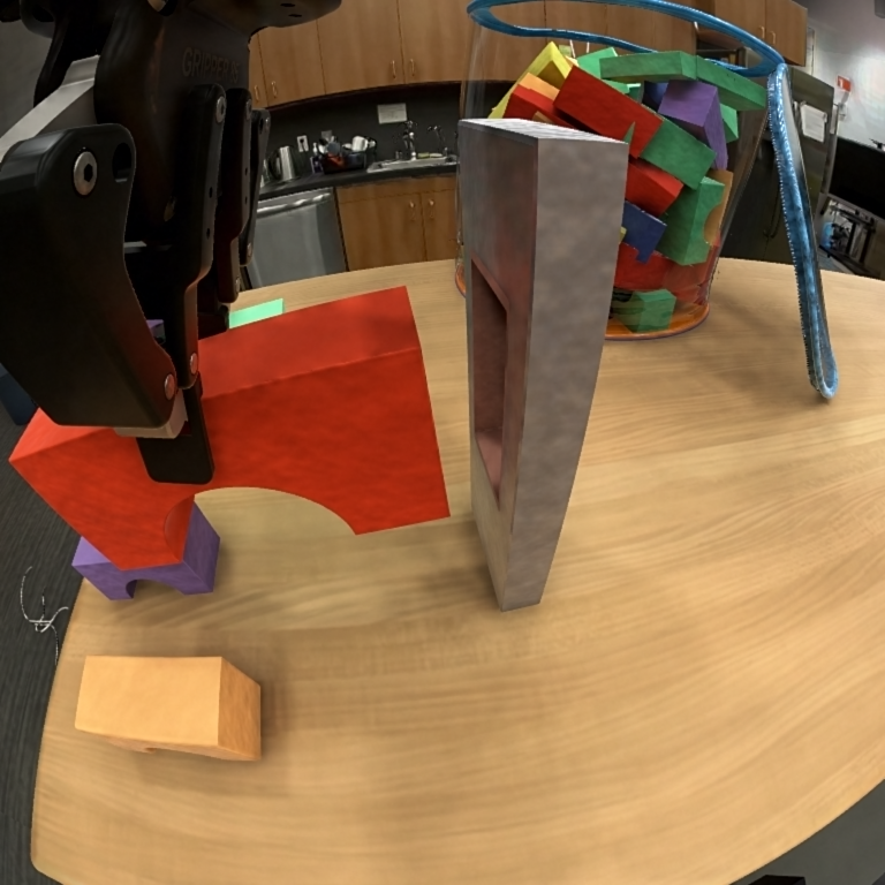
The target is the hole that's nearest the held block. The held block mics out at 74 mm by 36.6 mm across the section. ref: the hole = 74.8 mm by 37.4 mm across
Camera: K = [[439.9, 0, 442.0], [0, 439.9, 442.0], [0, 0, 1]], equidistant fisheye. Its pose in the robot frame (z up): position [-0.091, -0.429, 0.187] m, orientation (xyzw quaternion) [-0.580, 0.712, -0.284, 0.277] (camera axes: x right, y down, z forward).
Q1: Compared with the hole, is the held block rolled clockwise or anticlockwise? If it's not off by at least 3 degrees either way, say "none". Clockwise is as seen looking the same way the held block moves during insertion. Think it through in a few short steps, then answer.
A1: Across its leading end, its midline runs from (412, 311) to (442, 479)
Matched to the hole, that would run from (412, 310) to (442, 480)
So it's rolled about 1° clockwise
=> none
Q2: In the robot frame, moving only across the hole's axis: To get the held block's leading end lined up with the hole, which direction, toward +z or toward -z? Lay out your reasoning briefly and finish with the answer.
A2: Move toward the bottom of the picture ≈ -4.2 mm, along [-0.62, 0.00, -0.79]
Move away from the viewer ≈ -4.4 mm, along [0.79, 0.00, -0.62]
z: -4.2 × -0.79 + -4.4 × -0.62 = 6.0 mm
=> +z
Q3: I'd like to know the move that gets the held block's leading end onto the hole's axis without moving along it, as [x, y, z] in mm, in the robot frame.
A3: [-0.9, 0.0, 6.0]
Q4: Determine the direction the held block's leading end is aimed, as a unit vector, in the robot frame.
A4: [-0.01, -1.00, 0.06]
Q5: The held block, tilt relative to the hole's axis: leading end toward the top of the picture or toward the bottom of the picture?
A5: Up
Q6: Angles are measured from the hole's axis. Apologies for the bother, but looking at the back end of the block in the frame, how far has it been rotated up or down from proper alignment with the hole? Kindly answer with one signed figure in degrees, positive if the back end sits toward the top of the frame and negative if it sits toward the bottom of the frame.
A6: -2°
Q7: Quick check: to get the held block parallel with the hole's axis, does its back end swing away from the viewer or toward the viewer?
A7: Toward
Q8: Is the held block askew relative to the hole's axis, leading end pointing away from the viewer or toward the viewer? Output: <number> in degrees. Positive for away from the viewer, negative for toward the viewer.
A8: -2
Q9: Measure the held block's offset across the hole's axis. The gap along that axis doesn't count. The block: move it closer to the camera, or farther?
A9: Closer
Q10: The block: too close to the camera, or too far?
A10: Too far
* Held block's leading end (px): (429, 409)
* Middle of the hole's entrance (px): (486, 387)
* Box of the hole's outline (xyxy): [471, 257, 506, 503]
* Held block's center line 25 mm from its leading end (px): (355, 424)
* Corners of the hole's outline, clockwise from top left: (471, 257), (506, 311), (498, 503), (474, 432)
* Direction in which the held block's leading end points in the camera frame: [0.98, -0.20, 0.04]
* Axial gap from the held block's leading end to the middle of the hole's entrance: 19.1 mm
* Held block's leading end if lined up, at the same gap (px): (428, 396)
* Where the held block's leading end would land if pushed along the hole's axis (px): (486, 400)
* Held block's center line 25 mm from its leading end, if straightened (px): (354, 422)
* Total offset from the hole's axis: 6.0 mm
